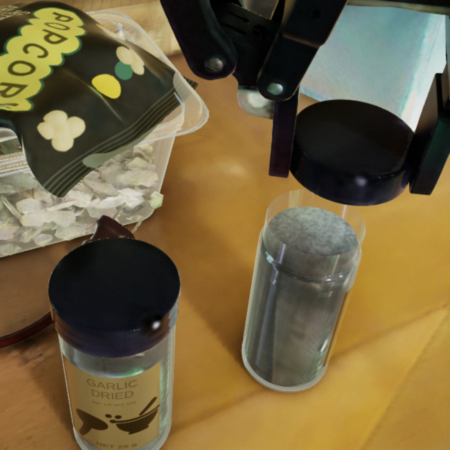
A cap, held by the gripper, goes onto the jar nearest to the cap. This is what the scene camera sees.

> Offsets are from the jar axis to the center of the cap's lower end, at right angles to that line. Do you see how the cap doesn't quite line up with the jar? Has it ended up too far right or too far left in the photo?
It's ended up too far right.
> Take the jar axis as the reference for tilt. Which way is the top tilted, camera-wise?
Toward the camera.
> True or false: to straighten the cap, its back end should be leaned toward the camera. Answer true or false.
false
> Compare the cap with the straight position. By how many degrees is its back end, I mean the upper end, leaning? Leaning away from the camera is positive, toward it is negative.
-3°
